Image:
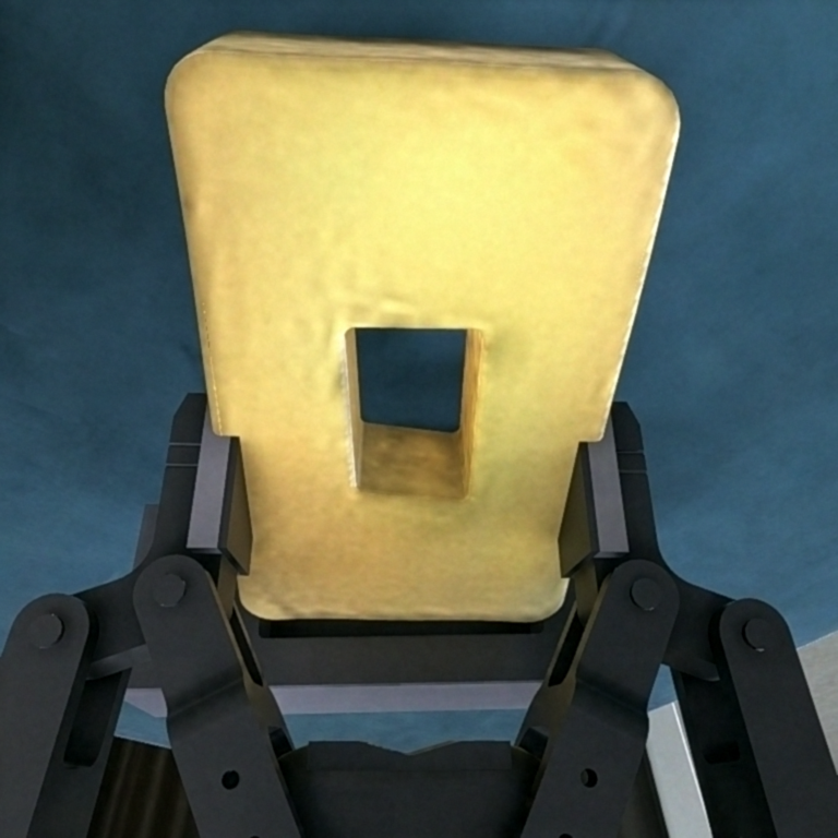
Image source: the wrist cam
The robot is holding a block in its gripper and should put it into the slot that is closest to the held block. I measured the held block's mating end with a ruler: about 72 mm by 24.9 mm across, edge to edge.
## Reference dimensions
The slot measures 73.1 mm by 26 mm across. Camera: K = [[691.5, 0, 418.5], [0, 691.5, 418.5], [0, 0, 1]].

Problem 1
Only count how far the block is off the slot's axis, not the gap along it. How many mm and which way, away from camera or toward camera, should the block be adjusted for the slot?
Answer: 4 mm away from the camera.

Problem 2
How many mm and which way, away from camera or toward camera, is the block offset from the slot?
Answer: 4 mm toward the camera.

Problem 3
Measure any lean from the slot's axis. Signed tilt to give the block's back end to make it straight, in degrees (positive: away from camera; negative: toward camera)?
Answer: -23°

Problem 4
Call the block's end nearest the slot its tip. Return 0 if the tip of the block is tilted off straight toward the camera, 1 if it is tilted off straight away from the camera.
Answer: 0

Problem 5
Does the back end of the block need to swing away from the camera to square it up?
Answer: No
